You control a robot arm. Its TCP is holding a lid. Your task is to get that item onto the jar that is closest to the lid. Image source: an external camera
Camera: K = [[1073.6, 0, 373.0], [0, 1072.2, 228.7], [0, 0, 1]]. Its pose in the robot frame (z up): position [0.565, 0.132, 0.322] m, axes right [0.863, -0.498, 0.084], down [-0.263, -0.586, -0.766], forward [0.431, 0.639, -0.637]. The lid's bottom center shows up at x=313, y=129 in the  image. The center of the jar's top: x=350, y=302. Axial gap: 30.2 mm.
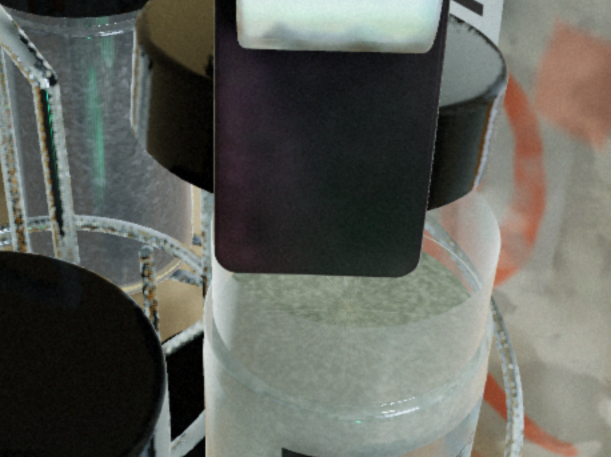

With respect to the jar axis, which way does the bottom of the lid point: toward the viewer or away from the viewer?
Toward
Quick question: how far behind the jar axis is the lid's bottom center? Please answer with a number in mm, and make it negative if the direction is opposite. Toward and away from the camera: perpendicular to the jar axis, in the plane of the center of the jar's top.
-0.7
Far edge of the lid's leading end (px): x=320, y=63
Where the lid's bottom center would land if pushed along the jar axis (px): x=303, y=302
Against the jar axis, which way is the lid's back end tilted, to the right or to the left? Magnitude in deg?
3° right
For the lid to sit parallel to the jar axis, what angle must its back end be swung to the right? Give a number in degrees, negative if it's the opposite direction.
-3
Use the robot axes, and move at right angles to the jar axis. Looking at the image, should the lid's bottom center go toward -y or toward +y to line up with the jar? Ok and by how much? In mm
2.9 mm -y
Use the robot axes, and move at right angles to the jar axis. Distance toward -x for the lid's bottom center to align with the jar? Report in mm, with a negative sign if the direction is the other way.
-6.2
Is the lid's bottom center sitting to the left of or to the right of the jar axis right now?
Left
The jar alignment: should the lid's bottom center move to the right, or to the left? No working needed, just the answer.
Right
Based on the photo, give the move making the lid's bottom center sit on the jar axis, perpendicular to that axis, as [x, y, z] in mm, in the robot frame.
[6.2, -2.9, 0.0]
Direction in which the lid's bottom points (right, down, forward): [-0.15, 0.85, 0.50]
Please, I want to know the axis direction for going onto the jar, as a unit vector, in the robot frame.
[0.00, 0.00, -1.00]
